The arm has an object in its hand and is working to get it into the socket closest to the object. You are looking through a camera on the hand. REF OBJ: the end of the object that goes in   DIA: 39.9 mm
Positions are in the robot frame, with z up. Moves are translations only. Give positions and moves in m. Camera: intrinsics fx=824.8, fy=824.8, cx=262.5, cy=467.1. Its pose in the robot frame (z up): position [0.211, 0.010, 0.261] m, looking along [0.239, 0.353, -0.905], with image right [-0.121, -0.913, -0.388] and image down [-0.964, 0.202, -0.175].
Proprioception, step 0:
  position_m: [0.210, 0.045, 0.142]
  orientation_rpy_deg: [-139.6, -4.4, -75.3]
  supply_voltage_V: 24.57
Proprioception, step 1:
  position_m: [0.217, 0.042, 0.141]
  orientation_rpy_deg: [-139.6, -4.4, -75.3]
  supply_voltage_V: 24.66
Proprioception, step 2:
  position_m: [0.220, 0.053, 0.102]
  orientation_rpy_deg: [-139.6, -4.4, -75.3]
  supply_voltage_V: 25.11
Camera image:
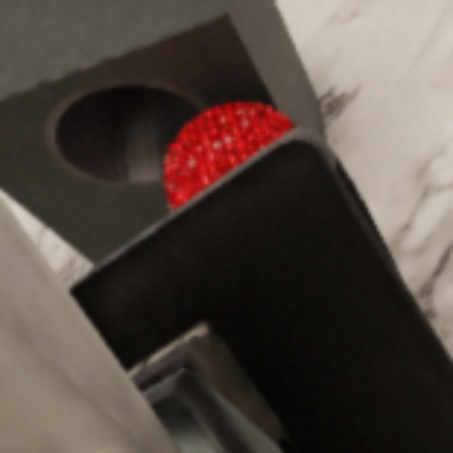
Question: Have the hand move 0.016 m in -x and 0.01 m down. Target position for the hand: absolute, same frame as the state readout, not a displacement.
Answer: [0.204, 0.053, 0.092]
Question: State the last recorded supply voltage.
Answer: 25.11 V
